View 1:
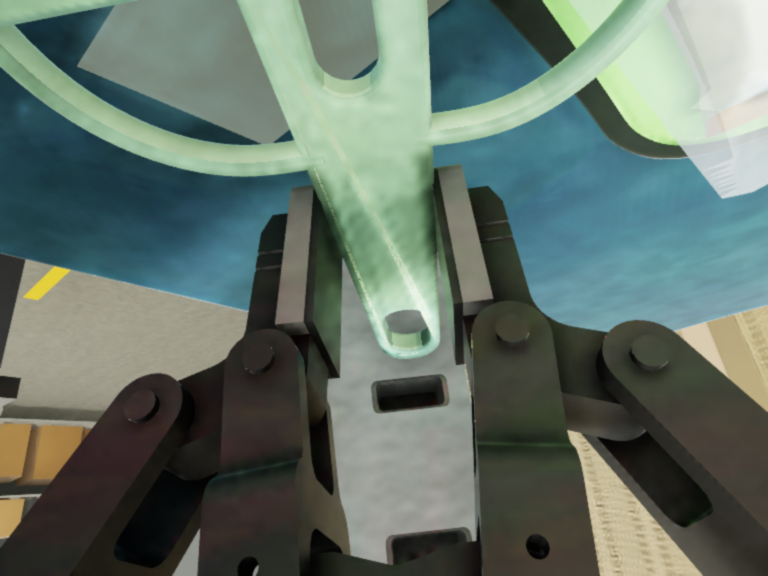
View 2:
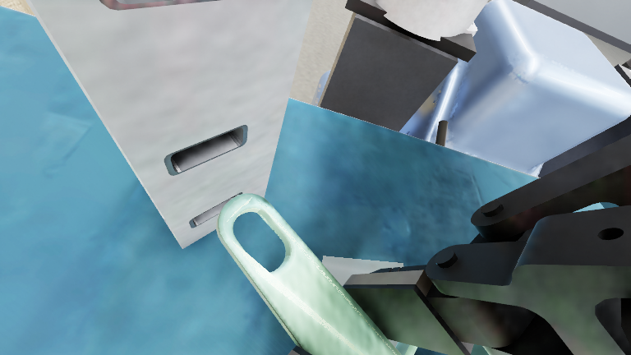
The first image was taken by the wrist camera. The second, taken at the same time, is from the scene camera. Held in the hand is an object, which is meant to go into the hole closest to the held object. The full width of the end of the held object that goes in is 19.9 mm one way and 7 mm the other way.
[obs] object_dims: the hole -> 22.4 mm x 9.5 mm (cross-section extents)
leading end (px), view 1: x=410, y=350
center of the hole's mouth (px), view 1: x=410, y=393
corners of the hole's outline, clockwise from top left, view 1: x=375, y=383, x=441, y=375, x=445, y=404, x=378, y=411
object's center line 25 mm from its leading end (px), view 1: x=403, y=305
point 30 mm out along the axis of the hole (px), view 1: x=412, y=369
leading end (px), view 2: x=231, y=200
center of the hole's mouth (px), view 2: x=210, y=149
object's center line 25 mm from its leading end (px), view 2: x=277, y=262
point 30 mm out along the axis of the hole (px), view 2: x=268, y=228
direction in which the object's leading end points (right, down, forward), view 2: [-0.60, -0.80, 0.00]
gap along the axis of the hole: 13 mm
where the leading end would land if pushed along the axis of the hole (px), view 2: x=209, y=169
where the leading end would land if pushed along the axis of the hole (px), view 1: x=409, y=362
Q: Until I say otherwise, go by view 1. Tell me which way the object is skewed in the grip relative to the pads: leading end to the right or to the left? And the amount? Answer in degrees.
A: 1° left
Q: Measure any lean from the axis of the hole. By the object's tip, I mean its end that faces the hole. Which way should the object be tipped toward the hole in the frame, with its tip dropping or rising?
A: rising
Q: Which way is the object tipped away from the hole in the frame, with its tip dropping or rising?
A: dropping
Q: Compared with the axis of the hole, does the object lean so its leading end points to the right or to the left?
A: right
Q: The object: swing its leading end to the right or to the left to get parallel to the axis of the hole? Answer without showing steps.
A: left
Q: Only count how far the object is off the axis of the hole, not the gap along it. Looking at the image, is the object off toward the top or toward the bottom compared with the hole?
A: It's off toward the top of the image.
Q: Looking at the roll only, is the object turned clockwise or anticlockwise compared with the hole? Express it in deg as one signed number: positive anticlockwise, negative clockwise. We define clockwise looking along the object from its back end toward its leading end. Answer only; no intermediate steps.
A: -2
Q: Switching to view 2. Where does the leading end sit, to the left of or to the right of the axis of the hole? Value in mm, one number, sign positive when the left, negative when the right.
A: 4
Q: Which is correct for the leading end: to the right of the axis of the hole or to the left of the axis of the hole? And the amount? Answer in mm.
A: 4 mm left
